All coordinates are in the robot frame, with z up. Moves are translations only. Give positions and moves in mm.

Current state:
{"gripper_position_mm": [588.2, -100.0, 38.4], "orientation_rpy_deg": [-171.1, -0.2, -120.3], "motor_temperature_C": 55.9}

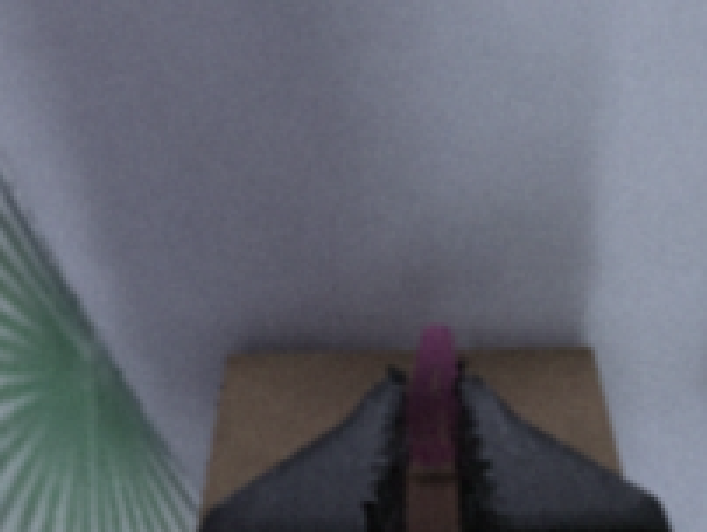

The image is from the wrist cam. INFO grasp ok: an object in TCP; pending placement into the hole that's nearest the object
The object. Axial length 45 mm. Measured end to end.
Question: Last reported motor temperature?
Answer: 55.9 C
